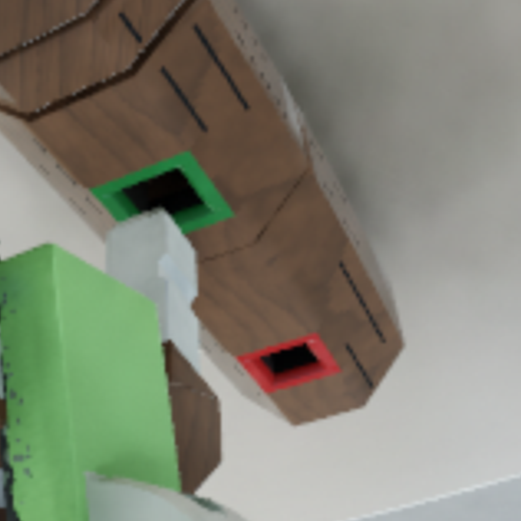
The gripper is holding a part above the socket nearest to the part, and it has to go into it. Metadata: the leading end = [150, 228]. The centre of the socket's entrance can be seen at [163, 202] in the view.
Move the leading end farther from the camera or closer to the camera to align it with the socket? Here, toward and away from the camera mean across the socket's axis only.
Farther
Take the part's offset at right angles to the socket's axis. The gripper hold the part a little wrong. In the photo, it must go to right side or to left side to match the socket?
Right side
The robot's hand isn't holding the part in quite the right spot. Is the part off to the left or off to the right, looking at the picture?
It's off to the left.
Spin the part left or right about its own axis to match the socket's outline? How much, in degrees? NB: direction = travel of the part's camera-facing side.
0°
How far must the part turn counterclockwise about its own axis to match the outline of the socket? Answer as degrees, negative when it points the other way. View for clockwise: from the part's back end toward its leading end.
0
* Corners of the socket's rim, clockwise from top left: [113, 194], [180, 168], [212, 211], [148, 234]
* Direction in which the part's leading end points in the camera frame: [0.09, -0.74, 0.67]
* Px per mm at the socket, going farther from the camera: 3.4
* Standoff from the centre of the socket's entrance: 10.5 mm
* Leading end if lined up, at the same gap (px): [166, 245]
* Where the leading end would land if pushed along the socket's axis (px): [148, 186]
